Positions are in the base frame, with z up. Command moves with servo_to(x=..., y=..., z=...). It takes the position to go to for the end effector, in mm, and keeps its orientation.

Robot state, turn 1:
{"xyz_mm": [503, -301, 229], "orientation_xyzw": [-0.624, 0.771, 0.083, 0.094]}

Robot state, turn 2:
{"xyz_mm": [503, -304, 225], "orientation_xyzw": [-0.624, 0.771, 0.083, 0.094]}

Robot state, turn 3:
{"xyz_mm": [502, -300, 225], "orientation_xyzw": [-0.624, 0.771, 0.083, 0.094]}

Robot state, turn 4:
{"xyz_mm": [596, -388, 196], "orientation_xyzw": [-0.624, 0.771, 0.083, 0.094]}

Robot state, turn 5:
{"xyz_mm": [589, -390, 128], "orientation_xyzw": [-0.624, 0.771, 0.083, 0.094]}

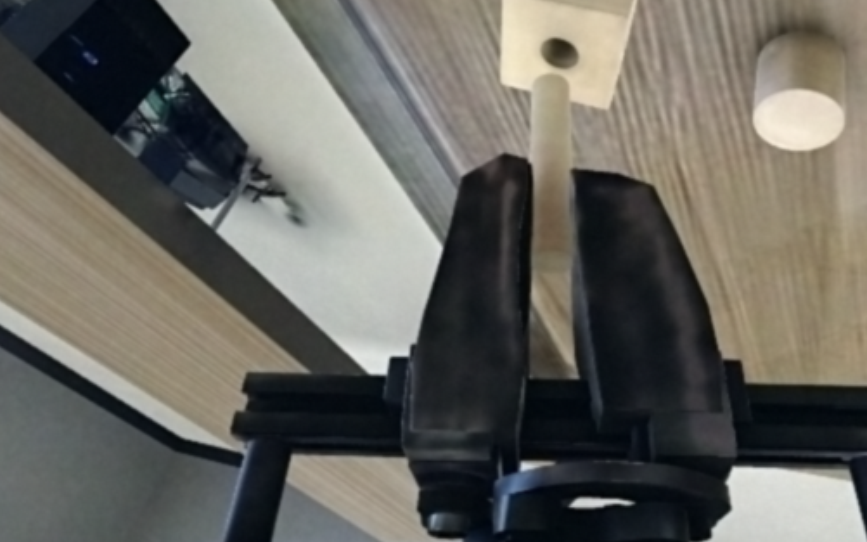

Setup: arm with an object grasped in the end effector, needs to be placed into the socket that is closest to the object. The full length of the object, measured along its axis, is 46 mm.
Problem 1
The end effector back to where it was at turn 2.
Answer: servo_to(x=503, y=-304, z=225)

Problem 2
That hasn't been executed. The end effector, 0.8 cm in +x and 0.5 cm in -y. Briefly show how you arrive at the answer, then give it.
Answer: Now at [589, -390, 128]
Move by [8, -5, 0]
x: 589 + 8 = 597
y: -390 - 5 = -395
z: 128 + 0 = 128
Final answer: servo_to(x=597, y=-395, z=128)
